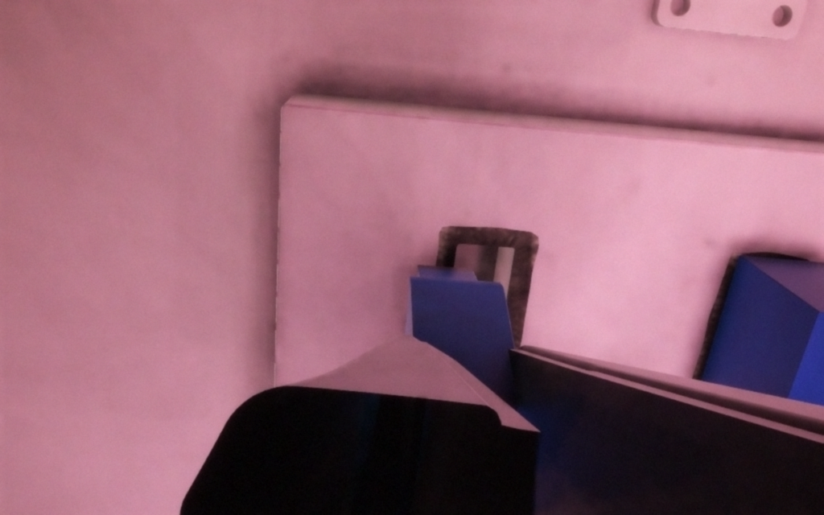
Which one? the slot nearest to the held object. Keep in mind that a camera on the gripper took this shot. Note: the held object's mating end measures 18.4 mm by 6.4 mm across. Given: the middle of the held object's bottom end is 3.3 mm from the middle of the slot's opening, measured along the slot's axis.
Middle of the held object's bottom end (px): [437, 340]
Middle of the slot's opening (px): [476, 317]
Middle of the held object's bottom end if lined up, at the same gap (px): [479, 329]
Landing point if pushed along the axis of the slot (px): [435, 327]
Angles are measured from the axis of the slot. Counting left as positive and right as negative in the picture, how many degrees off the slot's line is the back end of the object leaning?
-2°
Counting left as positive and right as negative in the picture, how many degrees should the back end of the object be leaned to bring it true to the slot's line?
2°
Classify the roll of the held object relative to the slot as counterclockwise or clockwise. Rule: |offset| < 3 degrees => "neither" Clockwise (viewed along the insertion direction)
neither
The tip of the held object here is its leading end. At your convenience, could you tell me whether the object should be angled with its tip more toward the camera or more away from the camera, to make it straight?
Toward
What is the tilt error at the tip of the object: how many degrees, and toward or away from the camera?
7° away from the camera
